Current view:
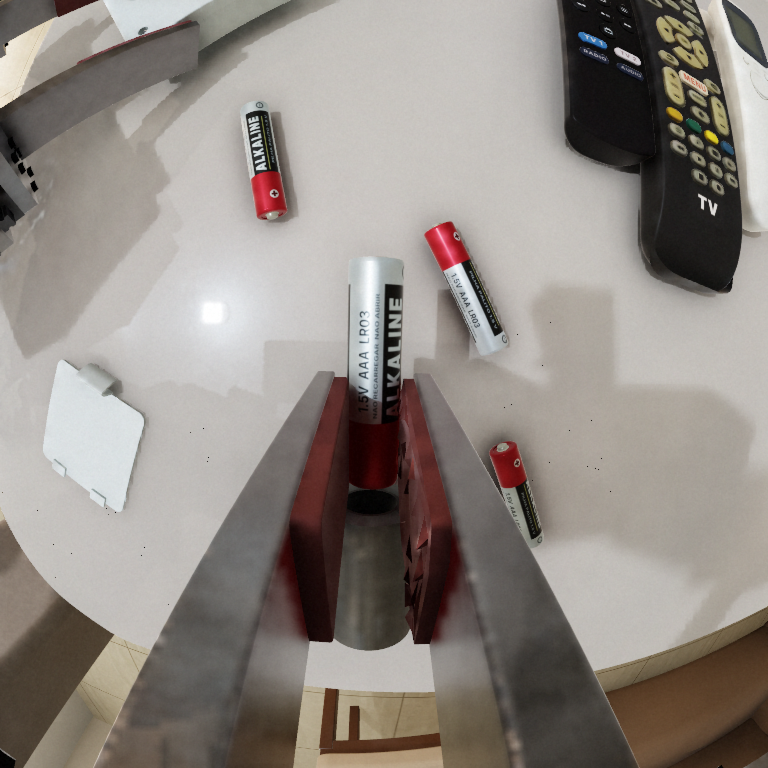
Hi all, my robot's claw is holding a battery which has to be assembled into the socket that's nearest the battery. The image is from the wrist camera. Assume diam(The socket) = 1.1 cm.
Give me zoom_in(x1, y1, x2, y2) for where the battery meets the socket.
zoom_in(280, 300, 520, 540)
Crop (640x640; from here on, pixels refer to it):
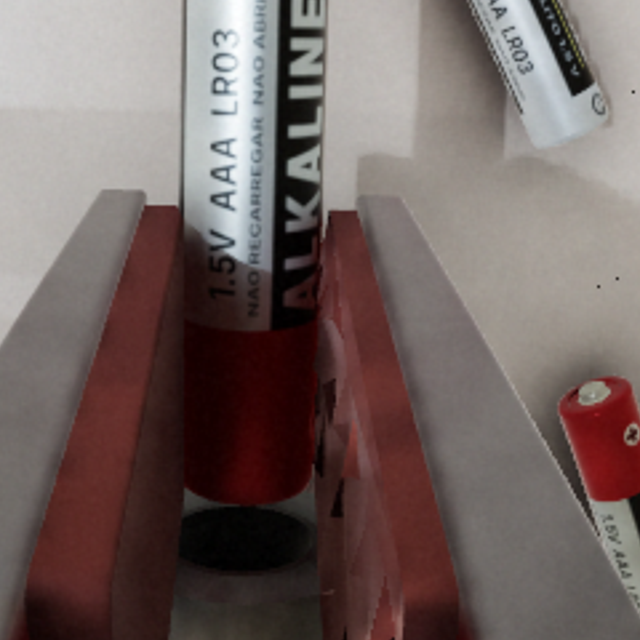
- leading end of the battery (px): (245, 491)
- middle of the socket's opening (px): (240, 537)
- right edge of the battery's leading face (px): (310, 491)
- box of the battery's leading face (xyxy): [180, 463, 310, 521]
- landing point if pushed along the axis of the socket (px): (244, 524)

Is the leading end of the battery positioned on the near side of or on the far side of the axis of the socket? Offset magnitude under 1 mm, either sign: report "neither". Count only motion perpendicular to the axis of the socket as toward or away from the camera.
far side

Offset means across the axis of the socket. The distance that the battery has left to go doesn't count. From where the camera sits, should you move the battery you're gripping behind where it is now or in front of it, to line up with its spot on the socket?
In front

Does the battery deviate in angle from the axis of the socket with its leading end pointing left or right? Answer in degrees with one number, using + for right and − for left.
0

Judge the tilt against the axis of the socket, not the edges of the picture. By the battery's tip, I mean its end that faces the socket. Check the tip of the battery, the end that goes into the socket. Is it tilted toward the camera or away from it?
Away from it

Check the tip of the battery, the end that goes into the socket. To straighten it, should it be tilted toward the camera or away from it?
Toward the camera
